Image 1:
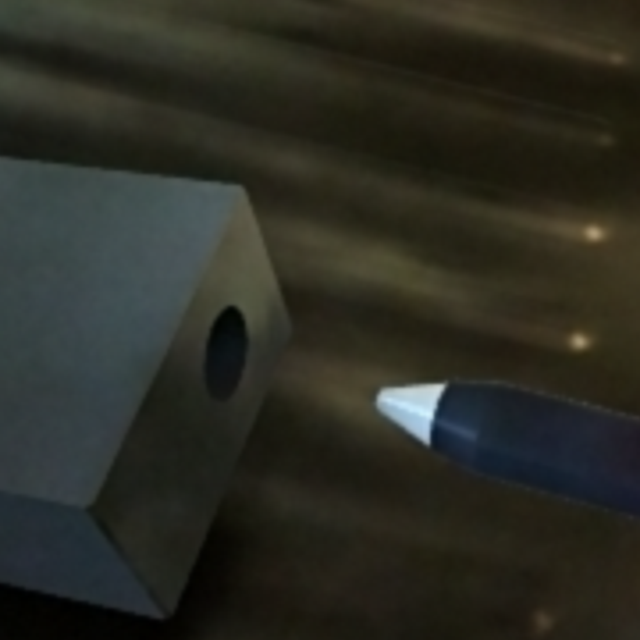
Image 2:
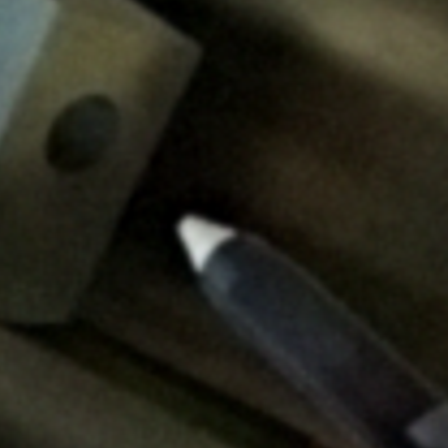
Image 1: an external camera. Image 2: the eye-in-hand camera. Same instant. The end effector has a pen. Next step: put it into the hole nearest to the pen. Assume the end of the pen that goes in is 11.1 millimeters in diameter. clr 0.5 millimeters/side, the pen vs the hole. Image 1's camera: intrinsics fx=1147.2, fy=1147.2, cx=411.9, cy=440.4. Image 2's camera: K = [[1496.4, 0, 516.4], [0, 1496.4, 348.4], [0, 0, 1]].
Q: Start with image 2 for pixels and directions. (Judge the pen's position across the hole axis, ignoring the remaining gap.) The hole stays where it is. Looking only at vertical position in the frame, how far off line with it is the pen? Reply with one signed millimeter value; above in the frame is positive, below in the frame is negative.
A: -1.0 mm
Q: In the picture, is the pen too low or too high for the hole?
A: It's too low in the picture.
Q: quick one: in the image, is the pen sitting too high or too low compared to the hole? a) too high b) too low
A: b
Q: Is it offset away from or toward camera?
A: Away
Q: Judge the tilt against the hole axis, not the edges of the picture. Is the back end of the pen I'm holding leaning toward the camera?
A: No.
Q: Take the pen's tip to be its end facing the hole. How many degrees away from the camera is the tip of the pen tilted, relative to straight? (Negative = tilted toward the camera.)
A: -4°
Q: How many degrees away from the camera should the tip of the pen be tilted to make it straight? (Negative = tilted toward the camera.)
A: 4°
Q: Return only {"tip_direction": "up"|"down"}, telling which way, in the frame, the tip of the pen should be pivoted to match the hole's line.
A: {"tip_direction": "down"}
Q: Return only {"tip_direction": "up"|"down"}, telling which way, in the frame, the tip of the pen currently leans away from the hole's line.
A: {"tip_direction": "up"}
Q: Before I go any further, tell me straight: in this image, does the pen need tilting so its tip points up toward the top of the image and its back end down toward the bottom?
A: No
